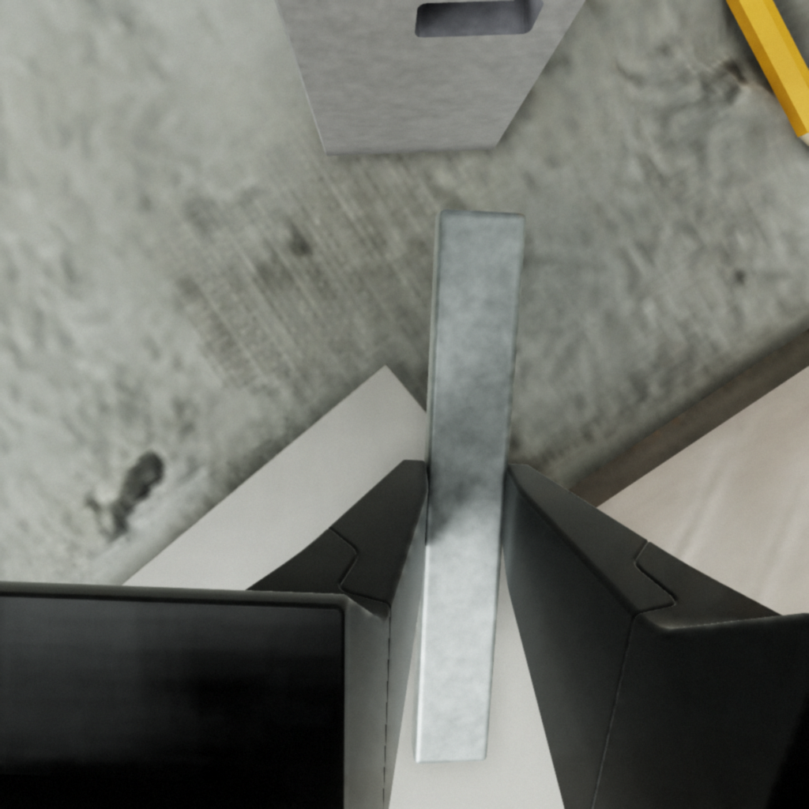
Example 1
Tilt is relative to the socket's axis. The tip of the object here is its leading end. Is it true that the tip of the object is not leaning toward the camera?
No

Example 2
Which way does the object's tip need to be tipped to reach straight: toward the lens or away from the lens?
Away from the lens, by 4°.

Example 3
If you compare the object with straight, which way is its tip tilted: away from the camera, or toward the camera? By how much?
Toward the camera, 4 degrees

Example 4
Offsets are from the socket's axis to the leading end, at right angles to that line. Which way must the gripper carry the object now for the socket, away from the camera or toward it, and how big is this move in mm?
Toward the camera, 2.2 mm.

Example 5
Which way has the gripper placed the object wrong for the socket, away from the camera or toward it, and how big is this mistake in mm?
Away from the camera, 2.2 mm.

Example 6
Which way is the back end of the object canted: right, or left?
It's canted left.

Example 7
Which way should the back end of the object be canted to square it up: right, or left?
It should be canted right.

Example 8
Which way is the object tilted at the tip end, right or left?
Right
